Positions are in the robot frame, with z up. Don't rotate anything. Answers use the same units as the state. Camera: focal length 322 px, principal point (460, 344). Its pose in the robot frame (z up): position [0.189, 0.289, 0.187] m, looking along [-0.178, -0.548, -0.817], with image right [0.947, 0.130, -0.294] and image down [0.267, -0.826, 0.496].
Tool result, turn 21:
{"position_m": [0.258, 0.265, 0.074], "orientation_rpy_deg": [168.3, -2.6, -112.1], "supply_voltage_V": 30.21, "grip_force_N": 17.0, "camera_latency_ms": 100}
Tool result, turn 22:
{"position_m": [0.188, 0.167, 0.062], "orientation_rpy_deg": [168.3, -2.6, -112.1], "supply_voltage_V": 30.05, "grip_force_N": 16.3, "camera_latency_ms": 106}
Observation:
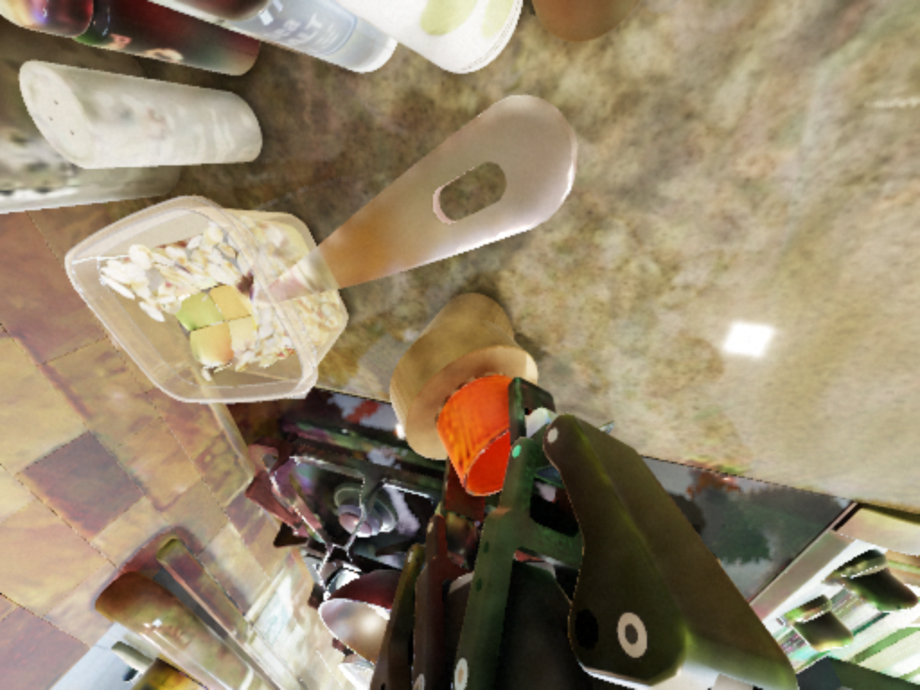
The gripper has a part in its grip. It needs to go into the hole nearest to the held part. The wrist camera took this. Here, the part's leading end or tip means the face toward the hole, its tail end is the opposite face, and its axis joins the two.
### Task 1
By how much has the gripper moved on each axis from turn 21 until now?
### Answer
[-0.070, -0.098, -0.012]
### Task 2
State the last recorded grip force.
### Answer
16.3 N
